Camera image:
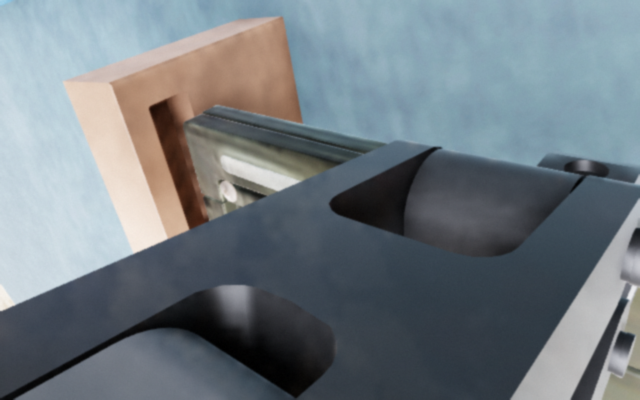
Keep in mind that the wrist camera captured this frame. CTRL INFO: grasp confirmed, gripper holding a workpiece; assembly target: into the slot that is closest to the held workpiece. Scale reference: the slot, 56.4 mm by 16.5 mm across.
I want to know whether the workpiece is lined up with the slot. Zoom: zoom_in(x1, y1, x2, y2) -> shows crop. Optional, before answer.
zoom_in(0, 70, 300, 370)
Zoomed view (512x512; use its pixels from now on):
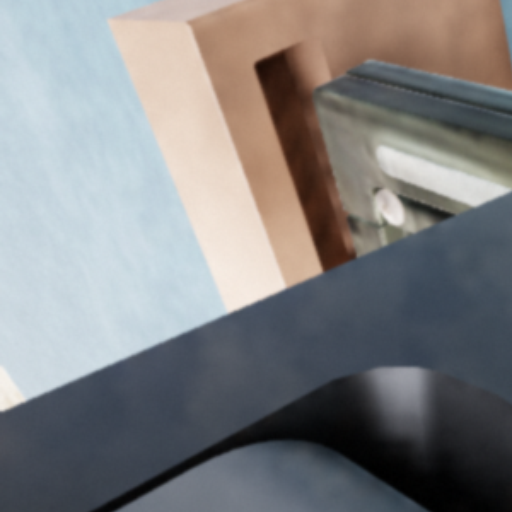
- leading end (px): [372, 196]
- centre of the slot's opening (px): [328, 180]
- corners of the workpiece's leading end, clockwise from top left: [306, 86], [370, 57], [425, 284], [373, 320]
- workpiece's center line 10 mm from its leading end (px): [403, 208]
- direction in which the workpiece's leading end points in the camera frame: [-0.76, -0.26, 0.60]
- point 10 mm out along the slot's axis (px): [363, 186]
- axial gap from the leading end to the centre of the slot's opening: 5.3 mm
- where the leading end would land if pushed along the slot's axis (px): [354, 193]
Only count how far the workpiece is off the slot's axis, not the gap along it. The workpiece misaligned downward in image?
Yes
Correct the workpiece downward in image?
No
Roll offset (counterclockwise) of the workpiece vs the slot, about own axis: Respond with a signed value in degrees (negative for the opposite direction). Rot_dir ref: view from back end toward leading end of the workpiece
1
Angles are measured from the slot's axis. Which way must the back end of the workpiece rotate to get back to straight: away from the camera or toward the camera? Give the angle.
Away from the camera, 4°
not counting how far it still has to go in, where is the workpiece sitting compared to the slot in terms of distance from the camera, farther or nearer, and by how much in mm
farther, 7.8 mm
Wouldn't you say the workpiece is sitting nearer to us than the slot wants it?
No
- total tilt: 8°
